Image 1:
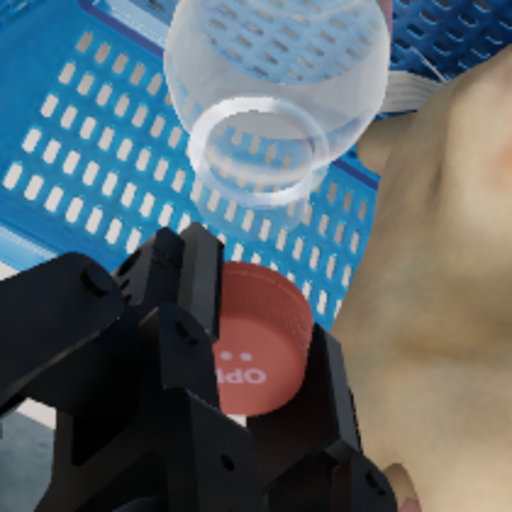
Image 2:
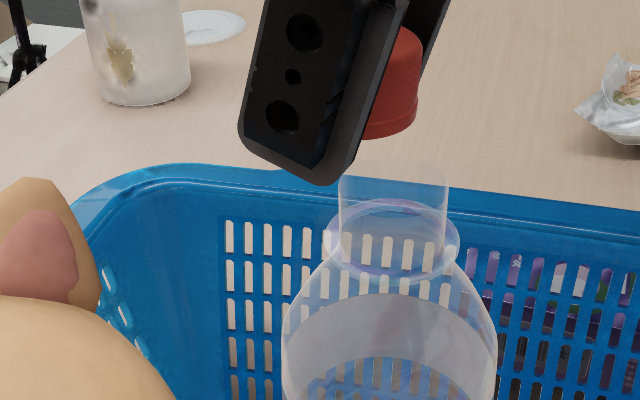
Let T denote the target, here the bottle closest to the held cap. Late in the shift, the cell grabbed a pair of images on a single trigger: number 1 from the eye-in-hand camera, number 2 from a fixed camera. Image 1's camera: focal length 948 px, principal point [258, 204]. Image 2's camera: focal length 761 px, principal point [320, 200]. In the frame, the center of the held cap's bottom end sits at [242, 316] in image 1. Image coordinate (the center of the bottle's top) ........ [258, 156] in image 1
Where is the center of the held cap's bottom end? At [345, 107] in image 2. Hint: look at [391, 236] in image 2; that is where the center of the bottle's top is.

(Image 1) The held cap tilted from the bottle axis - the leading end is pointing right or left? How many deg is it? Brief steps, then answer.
Leading end at [242, 316]
10 mm back along its center line: [234, 350]
If it were straight, that would be at [235, 353]
The difference has a component of 1.6 px left
At about 5.12 px/mm, that's 1.6 / 5.12 = 0.3 mm
Its rear end leans asin(0.3 / 10) = 2° that way, so its leading end points right
Answer: 2° right

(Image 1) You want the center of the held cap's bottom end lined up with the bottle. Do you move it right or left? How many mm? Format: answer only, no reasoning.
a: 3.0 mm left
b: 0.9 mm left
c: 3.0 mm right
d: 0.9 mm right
a

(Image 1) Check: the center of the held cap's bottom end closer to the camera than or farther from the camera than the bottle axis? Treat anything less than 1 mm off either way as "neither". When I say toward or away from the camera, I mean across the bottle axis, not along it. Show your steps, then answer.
Image 1: leading end at [242, 316], bottle at [258, 156]
Image 2: leading end at [345, 107], bottle at [391, 236]
Let g be the gap along the axis, d the offset away from image 1's camera, and s the offset to the right in image 1
s ≈ 3.0 mm
In image 1 it looks 32.6 mm out along the axis: 0.62 g + 0.78 d - 0.01 s = 32.6
In image 2 it looks 25.9 mm out along the axis: 0.79 g - 0.17 d - 0.6 s = 25.9
Solving: g = 37.6 mm, d = 11.9 mm
Answer: Farther

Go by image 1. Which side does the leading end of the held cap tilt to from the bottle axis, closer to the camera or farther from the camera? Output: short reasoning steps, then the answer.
Leading end at [242, 316]
10 mm back along its center line: [234, 350]
If it were straight, that would be at [235, 353]
The difference has a component of 2.9 px closer to the camera
At about 3.3 px/mm, that's 2.9 / 3.3 = 0.9 mm
Its rear end leans asin(0.9 / 10) = 5° that way, so its leading end points farther from the camera
Answer: Farther
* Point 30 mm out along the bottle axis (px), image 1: [240, 247]
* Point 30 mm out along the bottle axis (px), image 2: [395, 126]
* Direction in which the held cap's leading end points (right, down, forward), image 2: [-0.05, 0.84, 0.54]
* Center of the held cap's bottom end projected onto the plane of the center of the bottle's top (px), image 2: [346, 251]
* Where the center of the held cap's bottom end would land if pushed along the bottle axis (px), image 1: [264, 196]
